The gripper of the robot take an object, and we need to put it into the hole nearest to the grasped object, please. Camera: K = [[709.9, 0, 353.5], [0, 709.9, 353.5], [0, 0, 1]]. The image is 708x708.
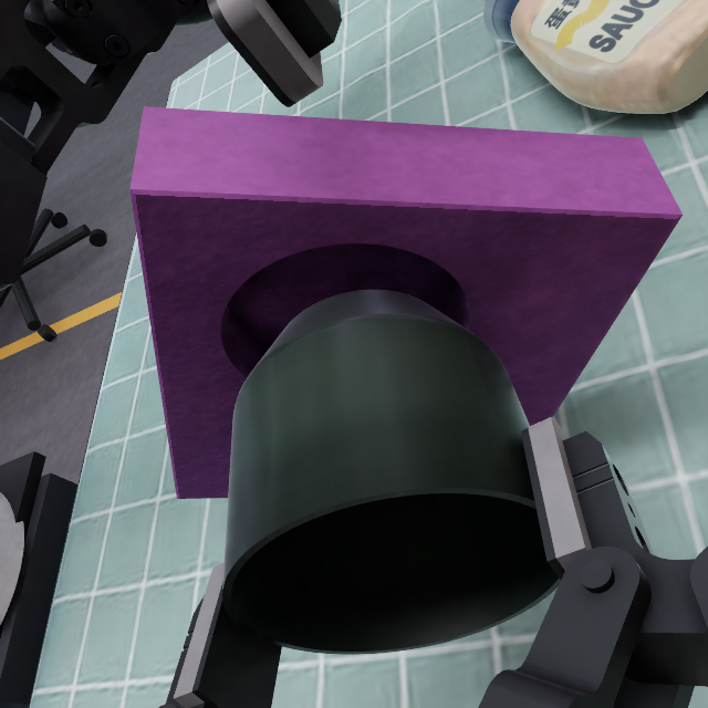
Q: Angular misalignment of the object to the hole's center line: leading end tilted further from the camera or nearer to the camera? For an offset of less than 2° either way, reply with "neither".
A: further
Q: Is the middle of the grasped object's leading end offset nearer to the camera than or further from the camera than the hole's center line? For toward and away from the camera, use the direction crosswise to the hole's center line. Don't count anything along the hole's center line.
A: further
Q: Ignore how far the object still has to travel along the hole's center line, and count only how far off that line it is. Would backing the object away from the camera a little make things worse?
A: Yes
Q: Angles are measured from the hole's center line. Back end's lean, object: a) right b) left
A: a
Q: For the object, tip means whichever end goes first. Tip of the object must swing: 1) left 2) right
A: 2
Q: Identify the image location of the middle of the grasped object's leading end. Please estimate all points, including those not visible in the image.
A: x=362, y=354
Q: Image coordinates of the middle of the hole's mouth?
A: x=346, y=334
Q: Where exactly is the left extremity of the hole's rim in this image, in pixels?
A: x=223, y=347
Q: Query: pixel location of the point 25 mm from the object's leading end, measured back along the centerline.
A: x=374, y=425
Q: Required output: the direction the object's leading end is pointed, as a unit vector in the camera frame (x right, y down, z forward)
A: [-0.11, -0.73, 0.68]
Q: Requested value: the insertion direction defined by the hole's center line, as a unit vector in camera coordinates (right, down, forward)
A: [-0.08, -0.79, 0.60]
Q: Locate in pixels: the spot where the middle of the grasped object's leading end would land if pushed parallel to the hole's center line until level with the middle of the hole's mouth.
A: x=361, y=345
